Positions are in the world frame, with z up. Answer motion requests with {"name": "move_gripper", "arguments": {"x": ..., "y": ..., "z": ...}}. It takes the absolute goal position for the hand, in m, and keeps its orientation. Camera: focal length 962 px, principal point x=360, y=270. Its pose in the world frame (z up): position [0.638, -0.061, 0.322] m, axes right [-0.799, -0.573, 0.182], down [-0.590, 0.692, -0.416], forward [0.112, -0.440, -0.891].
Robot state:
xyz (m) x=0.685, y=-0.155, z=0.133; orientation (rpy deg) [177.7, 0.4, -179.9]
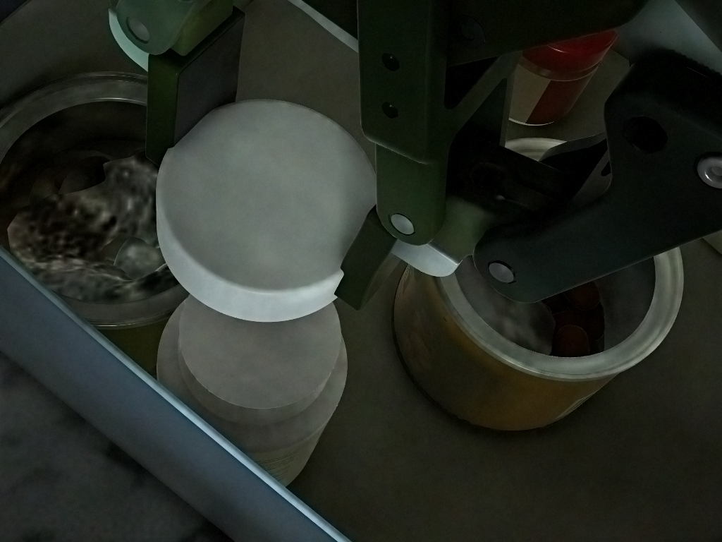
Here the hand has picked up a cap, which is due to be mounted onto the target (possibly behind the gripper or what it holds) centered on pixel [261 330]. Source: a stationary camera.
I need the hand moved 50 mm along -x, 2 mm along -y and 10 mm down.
{"name": "move_gripper", "arguments": {"x": 0.635, "y": -0.157, "z": 0.123}}
